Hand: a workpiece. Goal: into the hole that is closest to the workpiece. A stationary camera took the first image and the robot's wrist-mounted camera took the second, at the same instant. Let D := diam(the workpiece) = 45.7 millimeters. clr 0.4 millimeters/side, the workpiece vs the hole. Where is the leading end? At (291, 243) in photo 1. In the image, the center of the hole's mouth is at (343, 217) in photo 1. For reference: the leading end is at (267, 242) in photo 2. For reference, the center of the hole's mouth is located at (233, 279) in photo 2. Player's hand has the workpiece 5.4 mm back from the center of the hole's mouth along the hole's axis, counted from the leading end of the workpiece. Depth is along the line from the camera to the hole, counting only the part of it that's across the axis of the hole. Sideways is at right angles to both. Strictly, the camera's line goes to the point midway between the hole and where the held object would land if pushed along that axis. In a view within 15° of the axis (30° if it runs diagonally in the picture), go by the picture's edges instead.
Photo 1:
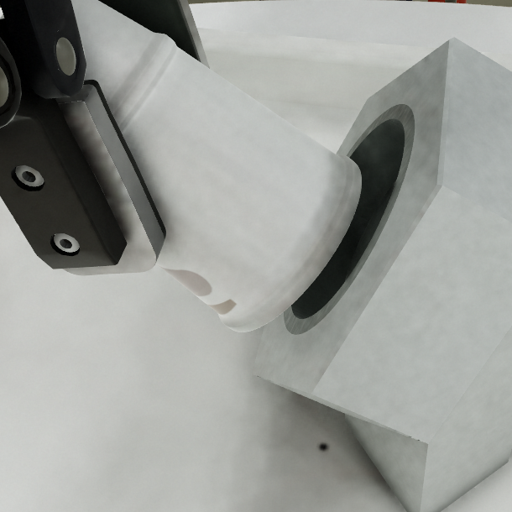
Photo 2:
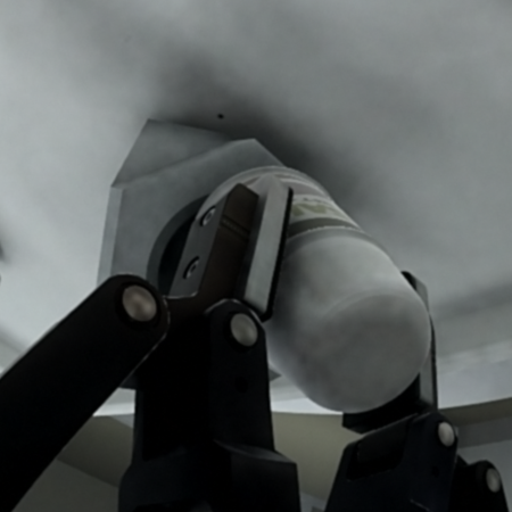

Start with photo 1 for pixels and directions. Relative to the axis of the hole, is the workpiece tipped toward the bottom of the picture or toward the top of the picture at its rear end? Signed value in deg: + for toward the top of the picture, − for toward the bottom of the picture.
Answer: +10.1
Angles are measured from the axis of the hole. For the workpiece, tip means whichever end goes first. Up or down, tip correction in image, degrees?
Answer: Up 10.1°
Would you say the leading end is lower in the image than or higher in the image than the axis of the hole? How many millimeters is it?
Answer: Lower, 10.1 mm
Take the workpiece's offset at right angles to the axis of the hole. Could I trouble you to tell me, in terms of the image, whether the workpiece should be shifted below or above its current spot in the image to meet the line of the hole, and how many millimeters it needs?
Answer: Above, 10.1 mm
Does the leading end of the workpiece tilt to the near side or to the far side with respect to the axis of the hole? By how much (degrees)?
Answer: Far side, 7.9°
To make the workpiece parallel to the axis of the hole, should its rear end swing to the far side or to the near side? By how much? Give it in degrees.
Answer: Far side, 7.9°
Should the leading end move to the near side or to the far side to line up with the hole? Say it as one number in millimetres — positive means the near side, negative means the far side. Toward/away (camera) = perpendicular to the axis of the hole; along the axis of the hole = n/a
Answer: +9.8
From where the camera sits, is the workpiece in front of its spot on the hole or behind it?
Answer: behind
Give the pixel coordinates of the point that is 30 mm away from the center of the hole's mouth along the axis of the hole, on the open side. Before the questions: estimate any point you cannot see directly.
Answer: (214, 152)
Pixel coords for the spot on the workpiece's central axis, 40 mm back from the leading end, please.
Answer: (141, 133)
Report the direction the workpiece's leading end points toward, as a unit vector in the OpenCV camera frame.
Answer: [0.74, 0.56, 0.38]
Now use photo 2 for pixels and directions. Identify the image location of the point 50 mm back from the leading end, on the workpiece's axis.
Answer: (331, 312)
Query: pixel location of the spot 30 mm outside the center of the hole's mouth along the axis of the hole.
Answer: (274, 299)
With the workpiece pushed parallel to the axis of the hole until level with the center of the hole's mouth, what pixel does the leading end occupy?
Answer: (260, 240)
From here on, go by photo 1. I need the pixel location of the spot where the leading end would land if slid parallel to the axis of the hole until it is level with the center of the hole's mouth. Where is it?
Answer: (312, 254)
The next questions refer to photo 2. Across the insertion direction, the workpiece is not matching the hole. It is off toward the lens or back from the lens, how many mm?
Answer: Back from the lens, 3.2 mm.
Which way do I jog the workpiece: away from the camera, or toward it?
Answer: toward
